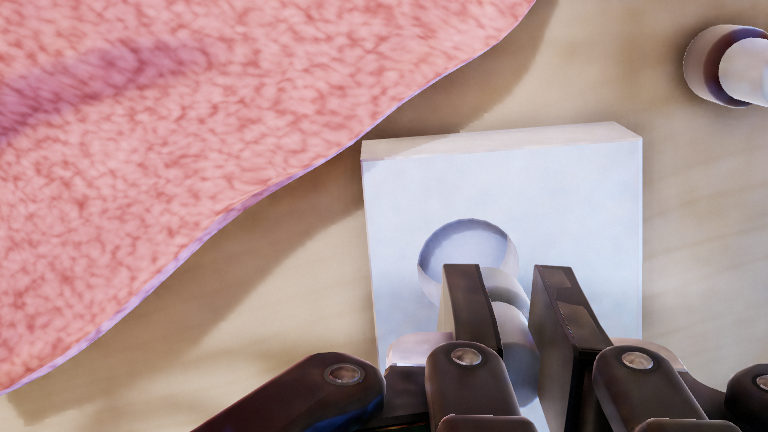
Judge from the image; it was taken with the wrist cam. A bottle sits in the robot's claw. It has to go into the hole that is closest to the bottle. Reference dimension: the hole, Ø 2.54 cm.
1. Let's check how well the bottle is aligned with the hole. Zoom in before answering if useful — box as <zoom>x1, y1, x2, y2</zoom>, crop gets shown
<zoom>280, 150, 530, 400</zoom>
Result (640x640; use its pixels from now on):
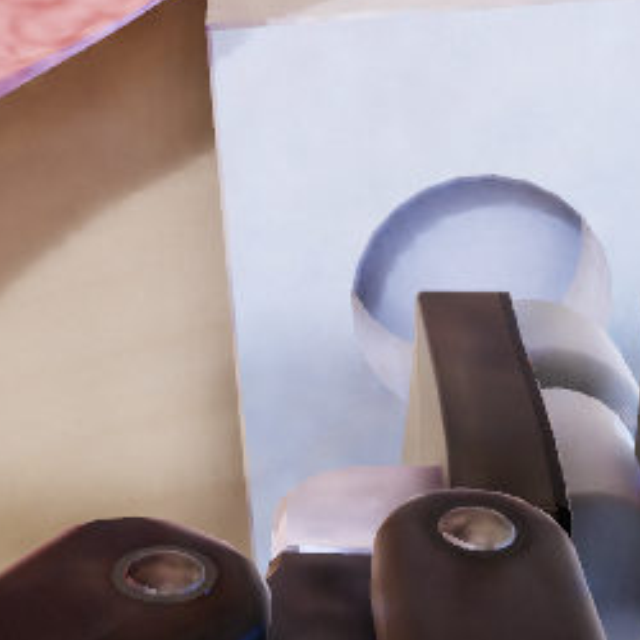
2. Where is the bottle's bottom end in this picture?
(521, 396)
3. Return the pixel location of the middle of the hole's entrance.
(481, 300)
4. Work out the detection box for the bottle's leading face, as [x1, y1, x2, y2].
[415, 294, 627, 495]
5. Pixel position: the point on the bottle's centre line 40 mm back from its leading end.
(586, 573)
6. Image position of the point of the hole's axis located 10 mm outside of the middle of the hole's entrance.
(493, 335)
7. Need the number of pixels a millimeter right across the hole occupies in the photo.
10.3
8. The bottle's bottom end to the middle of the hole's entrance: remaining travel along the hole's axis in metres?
0.0102 m
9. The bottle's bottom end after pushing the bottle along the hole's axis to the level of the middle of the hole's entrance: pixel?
(509, 358)
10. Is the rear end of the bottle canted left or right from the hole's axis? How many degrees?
0 degrees
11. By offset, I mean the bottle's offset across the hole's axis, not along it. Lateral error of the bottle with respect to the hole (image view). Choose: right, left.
Right
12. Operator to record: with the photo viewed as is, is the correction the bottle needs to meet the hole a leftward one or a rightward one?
Leftward
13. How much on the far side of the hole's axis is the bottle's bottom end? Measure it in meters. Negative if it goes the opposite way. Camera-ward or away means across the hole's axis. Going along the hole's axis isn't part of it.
0.0066
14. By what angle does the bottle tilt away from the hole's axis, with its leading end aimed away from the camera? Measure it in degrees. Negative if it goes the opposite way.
1
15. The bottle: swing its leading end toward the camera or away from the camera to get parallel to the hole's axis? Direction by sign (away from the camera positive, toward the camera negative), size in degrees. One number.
-1
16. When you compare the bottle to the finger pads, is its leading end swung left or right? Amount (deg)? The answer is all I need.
0 degrees
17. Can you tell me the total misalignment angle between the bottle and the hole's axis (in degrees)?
1 degree
